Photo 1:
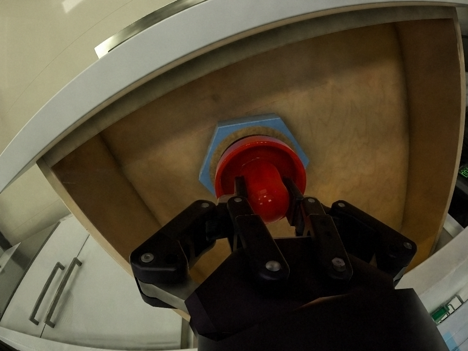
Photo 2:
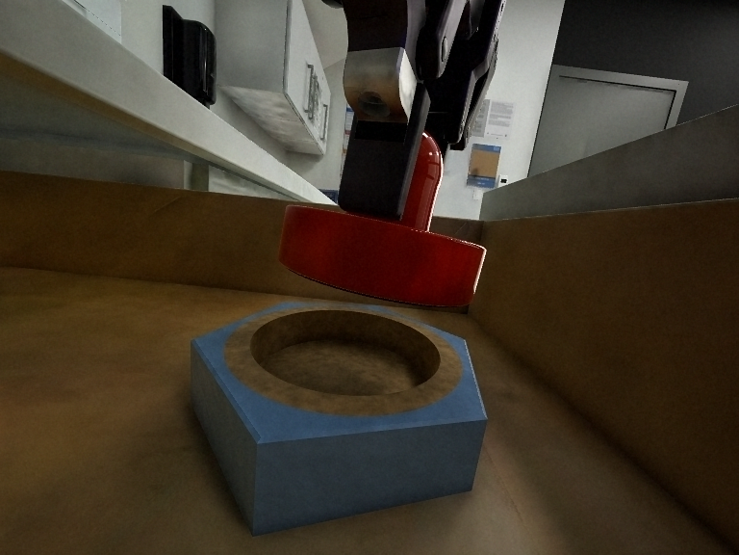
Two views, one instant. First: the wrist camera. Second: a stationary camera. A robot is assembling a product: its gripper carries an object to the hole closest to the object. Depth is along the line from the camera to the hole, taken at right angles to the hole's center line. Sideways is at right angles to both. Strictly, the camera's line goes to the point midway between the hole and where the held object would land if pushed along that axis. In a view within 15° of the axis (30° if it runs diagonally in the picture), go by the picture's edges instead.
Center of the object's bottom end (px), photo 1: x=258, y=177
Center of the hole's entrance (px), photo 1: x=255, y=170
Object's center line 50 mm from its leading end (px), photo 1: x=268, y=207
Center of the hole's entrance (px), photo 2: x=348, y=338
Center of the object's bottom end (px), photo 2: x=374, y=277
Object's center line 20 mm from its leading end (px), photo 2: x=385, y=227
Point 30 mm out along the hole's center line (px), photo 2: x=356, y=268
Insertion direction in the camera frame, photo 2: [-0.12, 0.98, 0.17]
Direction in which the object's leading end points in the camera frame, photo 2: [-0.21, 0.96, 0.16]
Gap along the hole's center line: 27 mm
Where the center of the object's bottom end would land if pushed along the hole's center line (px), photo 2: x=366, y=341
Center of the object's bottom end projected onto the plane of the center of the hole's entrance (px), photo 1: x=253, y=164
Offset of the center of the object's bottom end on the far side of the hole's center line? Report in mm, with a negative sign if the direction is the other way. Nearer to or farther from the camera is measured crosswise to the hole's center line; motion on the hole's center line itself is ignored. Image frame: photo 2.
-1
